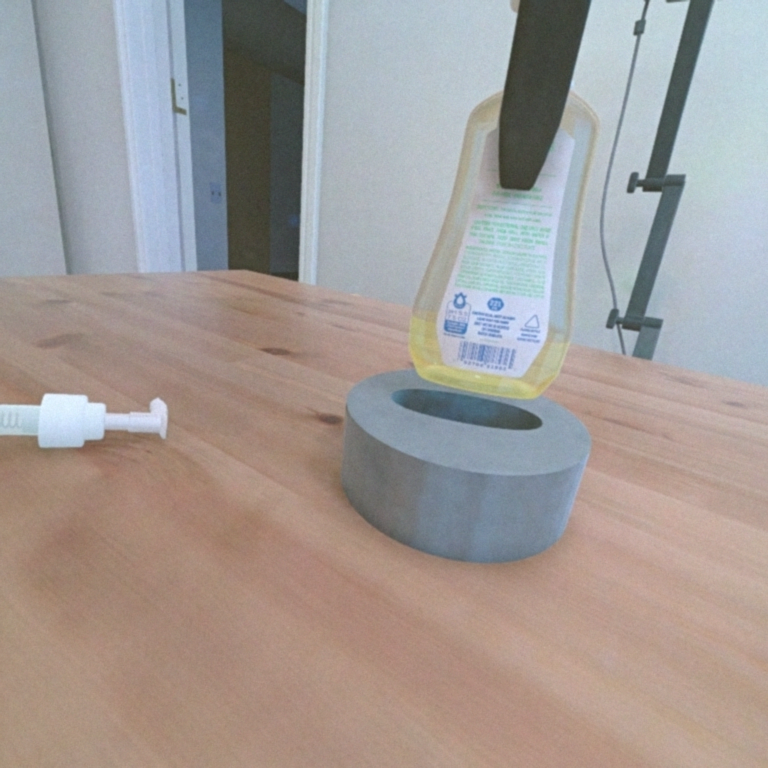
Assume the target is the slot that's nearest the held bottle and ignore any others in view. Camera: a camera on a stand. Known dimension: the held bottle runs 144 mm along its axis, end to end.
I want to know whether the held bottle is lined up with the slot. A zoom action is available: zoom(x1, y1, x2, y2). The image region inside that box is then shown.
zoom(240, 130, 600, 490)
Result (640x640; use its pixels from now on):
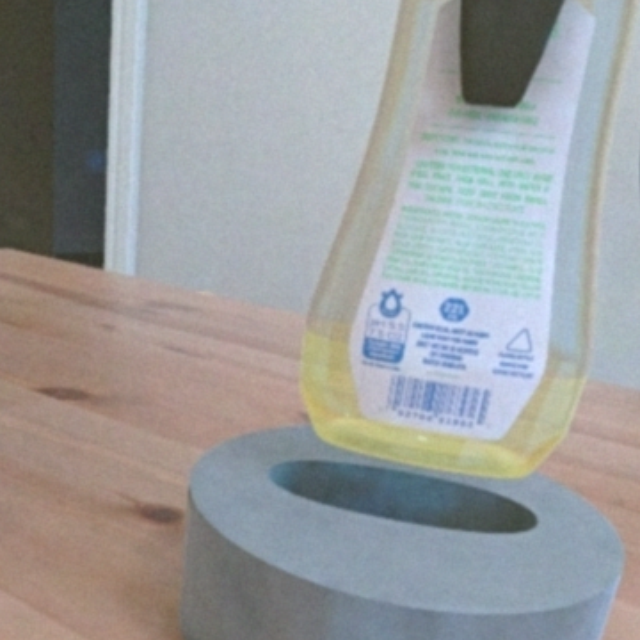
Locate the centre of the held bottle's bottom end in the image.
(420,446)
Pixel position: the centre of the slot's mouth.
(399,493)
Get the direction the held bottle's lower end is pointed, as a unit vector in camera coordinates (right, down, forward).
[-0.12, 0.93, 0.35]
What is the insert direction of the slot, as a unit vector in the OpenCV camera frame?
[-0.11, 0.93, 0.35]
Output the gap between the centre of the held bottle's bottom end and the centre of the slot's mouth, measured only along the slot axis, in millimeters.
14 mm
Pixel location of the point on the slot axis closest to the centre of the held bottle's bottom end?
(407,450)
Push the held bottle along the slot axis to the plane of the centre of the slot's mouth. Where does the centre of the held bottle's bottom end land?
(412,489)
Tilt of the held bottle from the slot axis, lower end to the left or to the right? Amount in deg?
Left, 1°
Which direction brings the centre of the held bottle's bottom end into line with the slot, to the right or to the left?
Left
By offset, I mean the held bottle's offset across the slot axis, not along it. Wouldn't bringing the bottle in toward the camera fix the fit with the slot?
Yes
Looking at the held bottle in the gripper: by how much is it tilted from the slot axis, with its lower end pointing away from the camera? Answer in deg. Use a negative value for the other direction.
0
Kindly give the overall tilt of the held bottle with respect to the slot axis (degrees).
1°
